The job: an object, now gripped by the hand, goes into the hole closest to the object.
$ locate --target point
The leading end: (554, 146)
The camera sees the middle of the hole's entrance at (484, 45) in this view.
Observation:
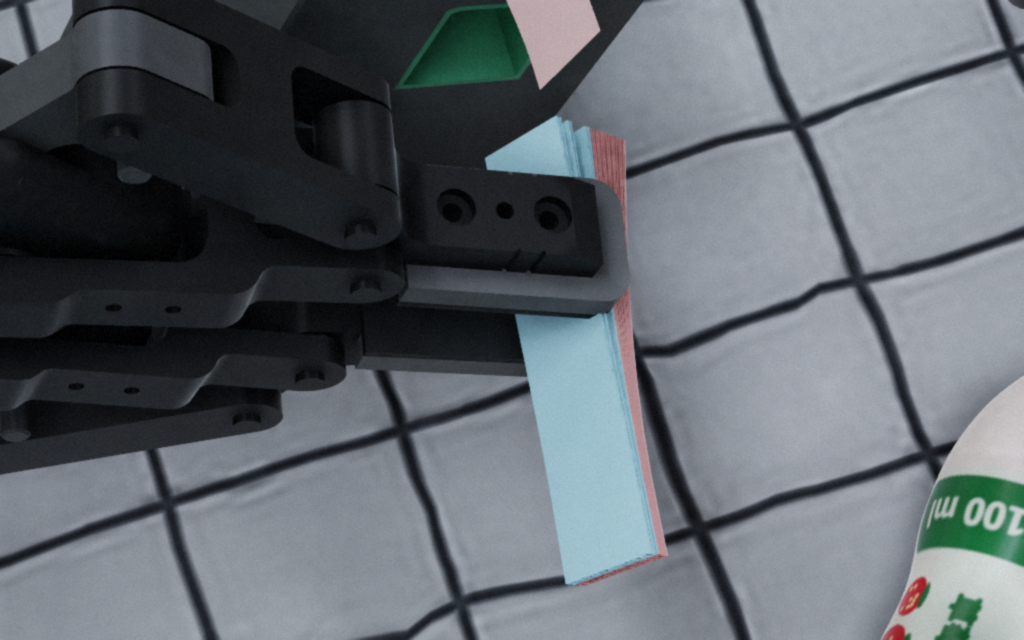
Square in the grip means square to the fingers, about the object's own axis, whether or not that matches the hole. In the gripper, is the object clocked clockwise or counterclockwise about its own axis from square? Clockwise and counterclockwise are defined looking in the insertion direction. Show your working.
Across its leading end, its midline runs from (518, 168) to (592, 125)
Square in the fingers, that would run from (537, 171) to (572, 121)
So it's rolled about 25° clockwise
Final answer: clockwise

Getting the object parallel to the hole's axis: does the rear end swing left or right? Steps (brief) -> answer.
Leading end at (554, 146)
50 mm back along its center line: (592, 422)
If it were straight, that would be at (639, 416)
The difference has a component of 46.8 px left
At about 6.22 px/mm, that's 46.8 / 6.22 = 7.5 mm
Its rear end leans asin(7.5 / 50) = 9° that way, so its leading end points right
Final answer: right

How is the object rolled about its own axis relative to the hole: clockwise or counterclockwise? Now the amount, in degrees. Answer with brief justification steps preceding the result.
Across its leading end, its midline runs from (518, 168) to (592, 125)
Matched to the hole, that would run from (534, 171) to (576, 121)
So it's rolled about 20° clockwise
Final answer: clockwise, 20°

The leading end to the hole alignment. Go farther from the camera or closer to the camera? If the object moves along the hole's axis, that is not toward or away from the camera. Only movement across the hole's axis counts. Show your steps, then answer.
Leading end at (554, 146), hole at (484, 45)
Gap along the axis ≈ 20.0 mm
Pushed straight in, it lands at (522, 44)
Its miss has a component of 10.0 px farther from the camera
Scale that way ≈ 2.66 px/mm
Offset = 10.0 / 2.66 = 3.8 mm
Final answer: closer

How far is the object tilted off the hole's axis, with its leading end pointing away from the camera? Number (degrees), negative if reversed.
3

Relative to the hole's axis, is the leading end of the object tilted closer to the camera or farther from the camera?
farther

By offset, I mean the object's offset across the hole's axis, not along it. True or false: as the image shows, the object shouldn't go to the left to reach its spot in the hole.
False

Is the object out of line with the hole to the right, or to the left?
right
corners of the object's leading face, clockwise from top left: (485, 157), (558, 113), (624, 136), (551, 178)
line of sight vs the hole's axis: 63°
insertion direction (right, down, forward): [-0.27, -0.89, 0.37]
